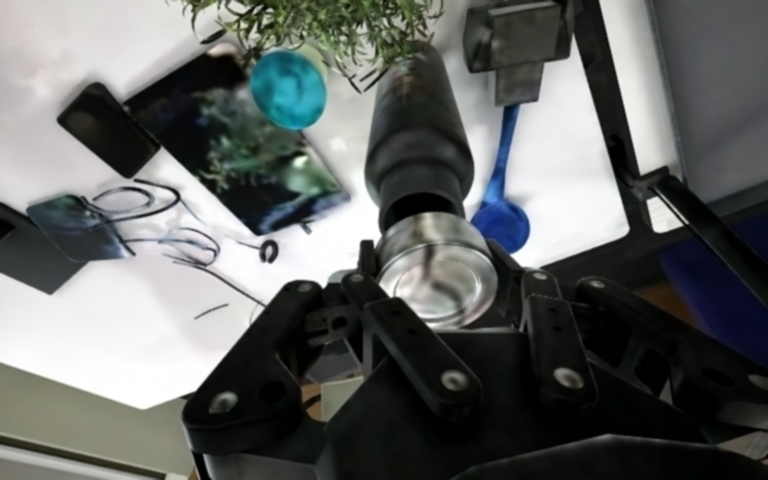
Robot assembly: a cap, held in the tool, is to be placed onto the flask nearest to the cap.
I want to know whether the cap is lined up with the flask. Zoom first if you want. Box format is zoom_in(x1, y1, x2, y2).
zoom_in(340, 150, 560, 370)
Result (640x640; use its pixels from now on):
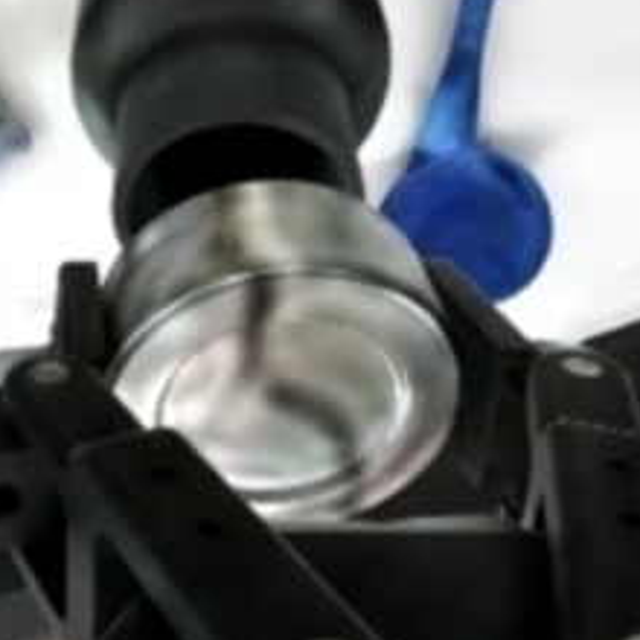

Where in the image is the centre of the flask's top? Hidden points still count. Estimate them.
[237, 215]

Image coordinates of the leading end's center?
[257, 320]

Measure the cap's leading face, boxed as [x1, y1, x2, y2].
[93, 178, 422, 437]

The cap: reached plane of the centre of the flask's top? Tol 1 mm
No

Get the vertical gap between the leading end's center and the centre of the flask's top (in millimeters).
26.8 mm

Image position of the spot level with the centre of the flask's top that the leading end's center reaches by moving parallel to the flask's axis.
[249, 217]

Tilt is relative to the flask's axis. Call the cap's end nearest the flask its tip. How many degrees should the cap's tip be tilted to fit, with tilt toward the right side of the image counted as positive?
6°

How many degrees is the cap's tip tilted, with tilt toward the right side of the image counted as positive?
-6°

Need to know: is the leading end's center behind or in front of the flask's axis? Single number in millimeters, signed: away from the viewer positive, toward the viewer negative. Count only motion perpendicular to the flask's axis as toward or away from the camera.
0.9

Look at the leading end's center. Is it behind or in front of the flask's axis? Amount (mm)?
Behind, 0.9 mm

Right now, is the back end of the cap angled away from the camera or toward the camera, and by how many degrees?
Toward the camera, 7 degrees

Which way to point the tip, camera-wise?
Toward the camera.

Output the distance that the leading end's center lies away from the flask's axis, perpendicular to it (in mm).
2.4 mm
